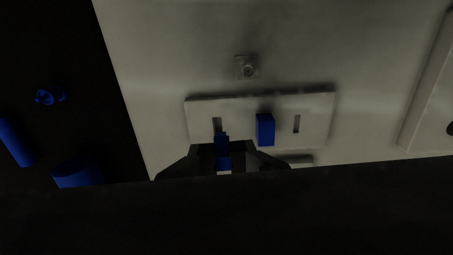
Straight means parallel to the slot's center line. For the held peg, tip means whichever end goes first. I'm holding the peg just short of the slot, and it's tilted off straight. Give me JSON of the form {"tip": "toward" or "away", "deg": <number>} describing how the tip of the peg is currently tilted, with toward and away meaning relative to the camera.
{"tip": "away", "deg": 4}
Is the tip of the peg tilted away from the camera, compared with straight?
Yes
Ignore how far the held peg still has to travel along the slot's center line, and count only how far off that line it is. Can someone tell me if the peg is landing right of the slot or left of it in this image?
It's landing right of it.
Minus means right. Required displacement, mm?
5 mm
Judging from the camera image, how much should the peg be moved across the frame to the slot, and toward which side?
5 mm toward the left
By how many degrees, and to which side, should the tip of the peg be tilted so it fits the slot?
3° to the right
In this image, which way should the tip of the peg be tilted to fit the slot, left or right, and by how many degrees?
Right, 3 degrees
